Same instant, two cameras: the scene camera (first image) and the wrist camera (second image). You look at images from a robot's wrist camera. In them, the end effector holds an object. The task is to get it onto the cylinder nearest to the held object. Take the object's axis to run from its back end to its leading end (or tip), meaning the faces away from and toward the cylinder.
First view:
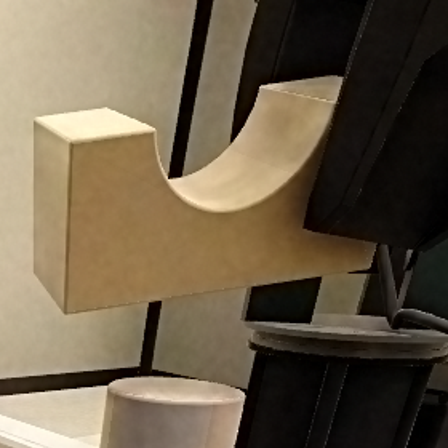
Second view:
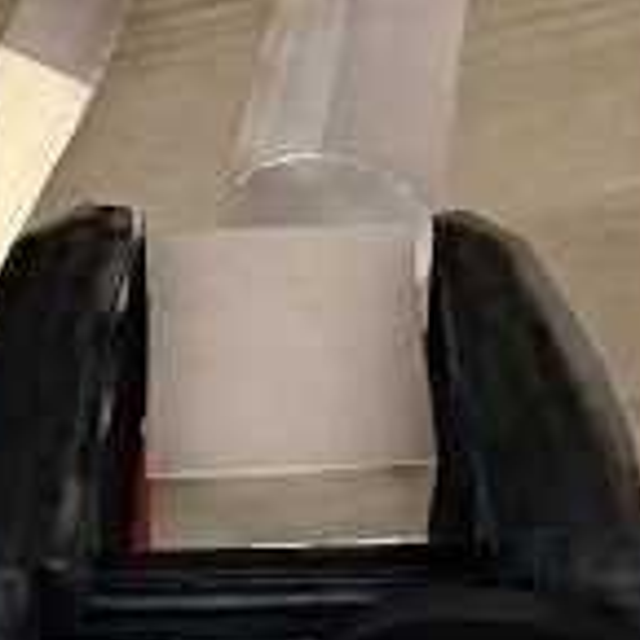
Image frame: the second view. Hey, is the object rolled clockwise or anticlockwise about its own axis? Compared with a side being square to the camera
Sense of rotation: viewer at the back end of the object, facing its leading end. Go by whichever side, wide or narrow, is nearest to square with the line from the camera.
Clockwise

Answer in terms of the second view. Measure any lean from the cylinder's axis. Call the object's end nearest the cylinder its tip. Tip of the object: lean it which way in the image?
Right

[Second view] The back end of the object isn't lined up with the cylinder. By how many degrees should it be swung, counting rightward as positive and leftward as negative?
-14°

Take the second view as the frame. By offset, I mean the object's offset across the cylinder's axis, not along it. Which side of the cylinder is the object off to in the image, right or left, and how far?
Left, 2.8 mm

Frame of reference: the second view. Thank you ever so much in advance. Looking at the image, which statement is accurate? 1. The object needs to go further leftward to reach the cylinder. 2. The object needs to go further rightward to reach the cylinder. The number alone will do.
2

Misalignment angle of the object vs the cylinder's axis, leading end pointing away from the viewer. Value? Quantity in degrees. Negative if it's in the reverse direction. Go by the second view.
-7

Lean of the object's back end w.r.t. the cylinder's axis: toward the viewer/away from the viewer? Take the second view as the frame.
Away
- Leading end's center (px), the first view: (190, 271)
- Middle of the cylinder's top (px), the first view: (175, 386)
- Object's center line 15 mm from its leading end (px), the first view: (200, 190)
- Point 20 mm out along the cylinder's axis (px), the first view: (192, 289)
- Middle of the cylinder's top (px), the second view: (326, 239)
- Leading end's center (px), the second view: (275, 374)
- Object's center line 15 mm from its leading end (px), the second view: (280, 489)
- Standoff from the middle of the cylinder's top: 23.3 mm
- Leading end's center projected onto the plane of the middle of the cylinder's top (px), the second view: (305, 237)
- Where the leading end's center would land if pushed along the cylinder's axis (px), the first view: (170, 384)

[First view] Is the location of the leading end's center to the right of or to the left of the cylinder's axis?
Left

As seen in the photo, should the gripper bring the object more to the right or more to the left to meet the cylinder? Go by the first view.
It should bring it more to the right.
